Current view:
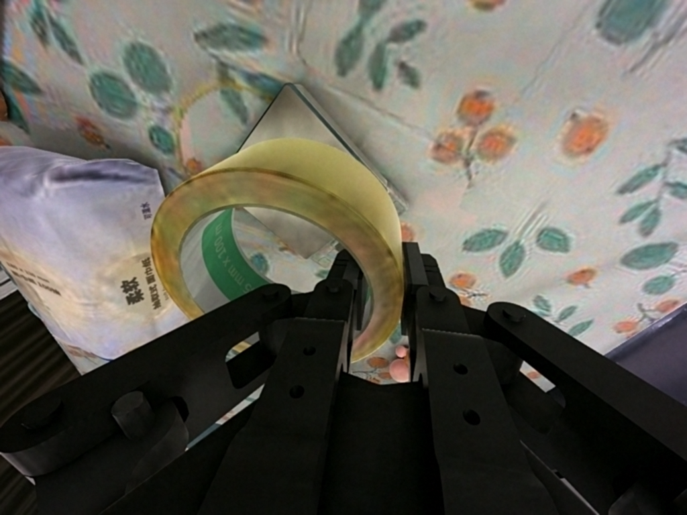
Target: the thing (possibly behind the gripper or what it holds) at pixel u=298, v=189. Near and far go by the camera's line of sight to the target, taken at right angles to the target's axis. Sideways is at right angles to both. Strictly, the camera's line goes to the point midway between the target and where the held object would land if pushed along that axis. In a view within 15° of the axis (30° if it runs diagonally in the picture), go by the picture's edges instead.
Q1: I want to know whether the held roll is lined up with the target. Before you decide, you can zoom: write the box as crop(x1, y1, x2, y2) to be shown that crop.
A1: crop(120, 0, 530, 410)
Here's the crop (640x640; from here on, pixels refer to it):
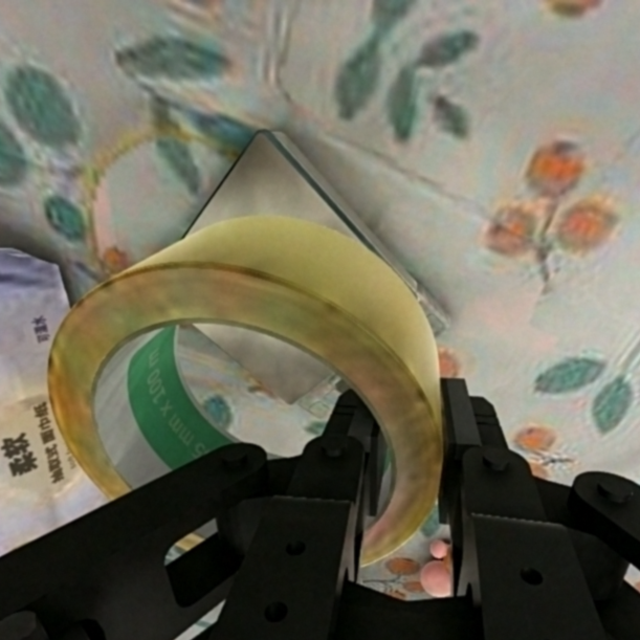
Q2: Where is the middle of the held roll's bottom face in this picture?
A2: (286,375)
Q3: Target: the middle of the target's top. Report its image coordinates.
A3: (278,295)
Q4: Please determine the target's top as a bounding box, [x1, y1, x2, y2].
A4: [145, 123, 421, 408]
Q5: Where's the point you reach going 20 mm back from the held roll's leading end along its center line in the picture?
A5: (268,410)
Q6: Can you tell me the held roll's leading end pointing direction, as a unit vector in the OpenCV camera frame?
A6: [0.15, -0.57, 0.80]
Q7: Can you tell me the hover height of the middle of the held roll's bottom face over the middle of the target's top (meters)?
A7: 0.0729
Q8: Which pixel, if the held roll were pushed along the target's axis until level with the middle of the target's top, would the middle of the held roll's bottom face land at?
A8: (326,293)
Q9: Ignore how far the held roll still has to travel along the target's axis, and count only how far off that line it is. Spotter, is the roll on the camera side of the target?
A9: Yes
